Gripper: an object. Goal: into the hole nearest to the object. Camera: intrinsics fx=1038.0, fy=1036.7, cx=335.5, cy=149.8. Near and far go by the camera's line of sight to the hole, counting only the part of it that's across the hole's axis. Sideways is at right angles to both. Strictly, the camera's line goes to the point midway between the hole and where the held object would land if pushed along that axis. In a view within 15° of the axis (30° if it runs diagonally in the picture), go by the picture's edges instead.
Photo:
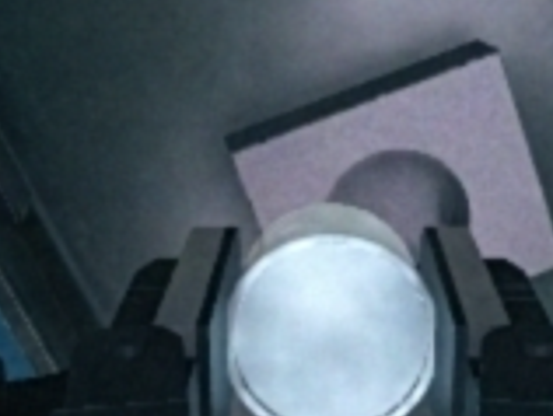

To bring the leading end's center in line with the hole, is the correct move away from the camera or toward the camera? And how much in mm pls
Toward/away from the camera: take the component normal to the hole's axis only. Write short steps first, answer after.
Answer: Leading end at [329, 287], hole at [396, 223]
Gap along the axis ≈ 65.3 mm
Pushed straight in, it lands at [283, 183]
Its miss has a component of 92.7 px toward the camera
Scale that way ≈ 4.27 px/mm
Offset = 92.7 / 4.27 = 21.7 mm
Final answer: away, 21.7 mm
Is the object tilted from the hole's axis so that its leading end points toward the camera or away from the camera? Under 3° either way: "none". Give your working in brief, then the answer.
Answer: Leading end at [329, 287]
20 mm back along its center line: [330, 331]
If it were straight, that would be at [351, 337]
The difference has a component of 15.0 px toward the camera
At about 6.59 px/mm, that's 15.0 / 6.59 = 2.3 mm
Its tail end leans asin(2.3 / 20) = 7° that way, so its leading end points away from the camera
Final answer: away
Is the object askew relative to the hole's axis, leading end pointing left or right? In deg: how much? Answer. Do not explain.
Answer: right, 6°
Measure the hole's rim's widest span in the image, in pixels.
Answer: 153 px
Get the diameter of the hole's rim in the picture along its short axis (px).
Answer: 143 px
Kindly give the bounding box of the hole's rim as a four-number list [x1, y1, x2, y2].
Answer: [321, 149, 470, 295]
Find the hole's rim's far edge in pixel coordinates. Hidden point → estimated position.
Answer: [432, 284]
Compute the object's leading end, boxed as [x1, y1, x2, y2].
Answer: [241, 202, 416, 370]
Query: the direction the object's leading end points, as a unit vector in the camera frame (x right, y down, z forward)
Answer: [-0.02, -0.18, 0.98]
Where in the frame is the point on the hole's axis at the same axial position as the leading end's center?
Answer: [482, 338]
